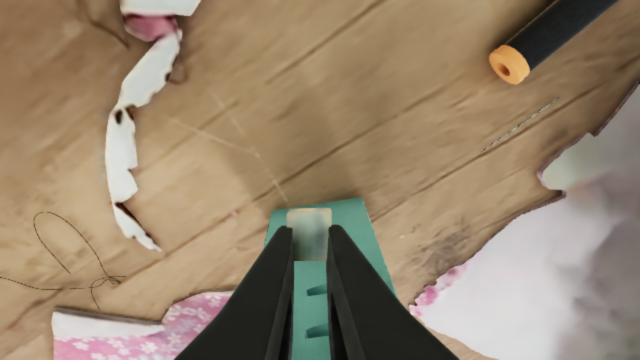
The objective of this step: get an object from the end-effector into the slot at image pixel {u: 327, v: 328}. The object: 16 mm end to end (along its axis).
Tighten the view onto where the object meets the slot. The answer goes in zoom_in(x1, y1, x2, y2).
zoom_in(190, 140, 410, 360)
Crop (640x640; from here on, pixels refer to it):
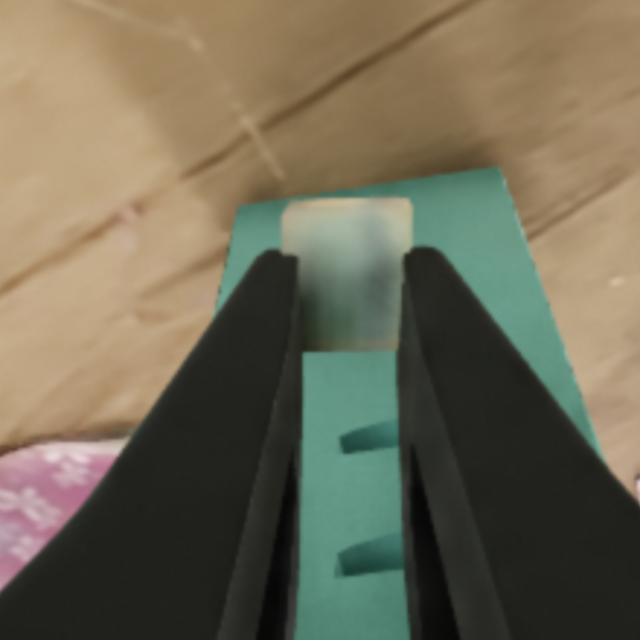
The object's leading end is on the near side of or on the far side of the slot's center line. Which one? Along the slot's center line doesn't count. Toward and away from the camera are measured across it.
Near side
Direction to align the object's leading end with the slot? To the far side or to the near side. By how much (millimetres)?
Far side, 9.7 mm
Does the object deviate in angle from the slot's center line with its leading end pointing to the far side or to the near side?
Far side
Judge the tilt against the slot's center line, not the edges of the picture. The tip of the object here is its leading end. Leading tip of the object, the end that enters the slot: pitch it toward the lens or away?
Toward the lens
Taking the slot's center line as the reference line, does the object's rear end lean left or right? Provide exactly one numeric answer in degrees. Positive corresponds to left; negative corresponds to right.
-8
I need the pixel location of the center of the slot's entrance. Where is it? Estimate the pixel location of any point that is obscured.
(399, 549)
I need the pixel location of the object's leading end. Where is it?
(346, 346)
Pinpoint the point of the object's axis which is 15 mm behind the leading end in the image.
(347, 209)
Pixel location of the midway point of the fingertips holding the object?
(350, 302)
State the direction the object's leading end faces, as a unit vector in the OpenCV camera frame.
[-0.02, 0.84, 0.55]
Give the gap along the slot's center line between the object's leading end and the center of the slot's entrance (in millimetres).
35.4 mm
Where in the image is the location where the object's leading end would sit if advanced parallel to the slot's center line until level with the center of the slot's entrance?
(404, 630)
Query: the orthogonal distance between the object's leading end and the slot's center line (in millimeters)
9.8 mm
